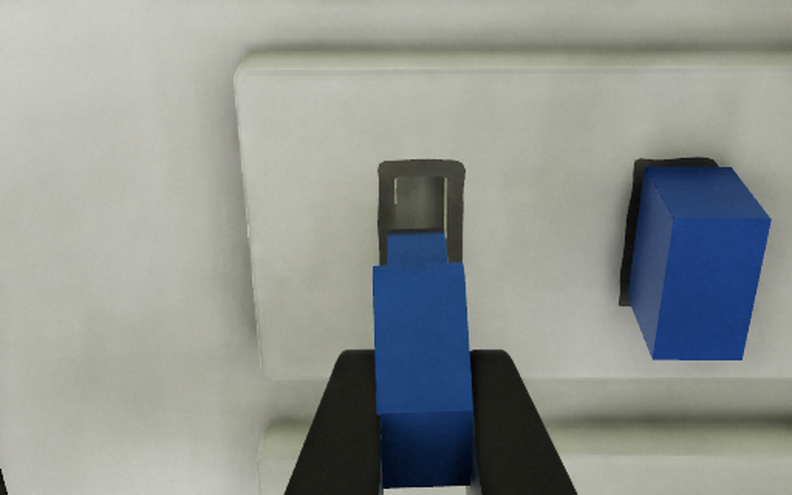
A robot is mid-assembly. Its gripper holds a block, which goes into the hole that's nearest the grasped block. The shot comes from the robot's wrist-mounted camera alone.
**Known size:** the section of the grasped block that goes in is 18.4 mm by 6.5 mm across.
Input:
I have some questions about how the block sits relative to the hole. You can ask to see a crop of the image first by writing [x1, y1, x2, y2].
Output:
[130, 0, 610, 480]
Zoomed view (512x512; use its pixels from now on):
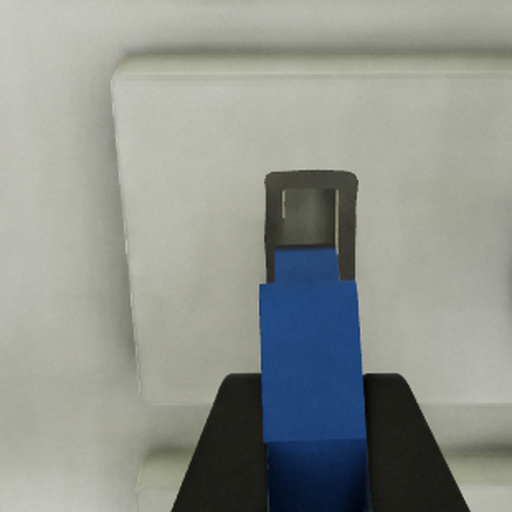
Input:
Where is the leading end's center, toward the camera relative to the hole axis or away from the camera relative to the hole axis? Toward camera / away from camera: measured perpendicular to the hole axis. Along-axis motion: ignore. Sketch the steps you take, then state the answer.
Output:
Leading end at [307, 315], hole at [310, 254]
Gap along the axis ≈ 24.0 mm
Pushed straight in, it lands at [306, 222]
Its miss has a component of 32.2 px toward the camera
Scale that way ≈ 6.66 px/mm
Offset = 32.2 / 6.66 = 4.8 mm
=> toward
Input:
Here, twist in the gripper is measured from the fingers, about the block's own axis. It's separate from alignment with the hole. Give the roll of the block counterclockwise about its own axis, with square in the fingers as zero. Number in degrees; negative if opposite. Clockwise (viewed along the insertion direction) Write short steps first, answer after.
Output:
Across its leading end, its midline runs from [278, 316] to [336, 314]
Square in the fingers, that would run from [278, 315] to [336, 314]
So it's rolled about 2° counterclockwise
=> +2
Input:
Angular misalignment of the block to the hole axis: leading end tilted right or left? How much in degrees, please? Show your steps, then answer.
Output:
Leading end at [307, 315]
20 mm back along its center line: [313, 435]
If it were straight, that would be at [308, 425]
The difference has a component of 5.0 px right
At about 10.61 px/mm, that's 5.0 / 10.61 = 0.5 mm
Its back end leans asin(0.5 / 20) = 1° that way, so its leading end points left
=> left, 1 degree
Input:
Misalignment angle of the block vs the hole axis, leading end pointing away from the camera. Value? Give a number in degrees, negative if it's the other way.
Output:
-3
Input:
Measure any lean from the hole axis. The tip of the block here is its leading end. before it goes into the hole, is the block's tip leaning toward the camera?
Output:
yes
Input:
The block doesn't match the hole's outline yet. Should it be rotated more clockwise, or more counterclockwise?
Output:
It should be rotated more clockwise.
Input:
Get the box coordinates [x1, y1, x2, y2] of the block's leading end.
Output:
[274, 242, 337, 381]
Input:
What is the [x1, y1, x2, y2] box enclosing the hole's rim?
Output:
[282, 188, 339, 316]
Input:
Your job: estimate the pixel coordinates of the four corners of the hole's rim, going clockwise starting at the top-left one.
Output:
[282, 188], [339, 188], [337, 316], [283, 315]
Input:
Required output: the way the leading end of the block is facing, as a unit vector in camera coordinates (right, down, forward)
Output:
[-0.01, -0.52, 0.85]
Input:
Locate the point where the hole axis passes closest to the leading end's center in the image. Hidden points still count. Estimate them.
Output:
[312, 351]
